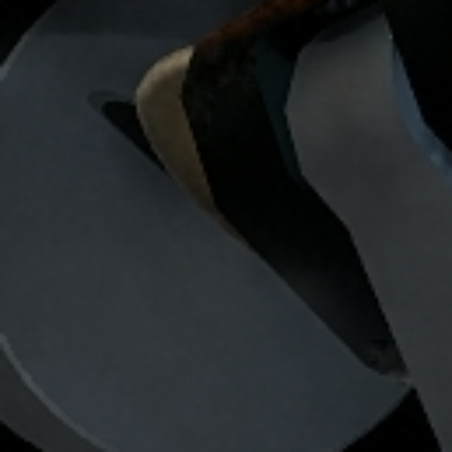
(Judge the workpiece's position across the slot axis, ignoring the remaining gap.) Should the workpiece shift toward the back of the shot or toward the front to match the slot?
Toward the back

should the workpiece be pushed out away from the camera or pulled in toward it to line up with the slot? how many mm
pushed out away from the camera, 4.6 mm

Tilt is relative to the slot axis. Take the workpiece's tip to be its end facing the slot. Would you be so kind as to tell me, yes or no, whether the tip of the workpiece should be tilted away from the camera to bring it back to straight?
Yes
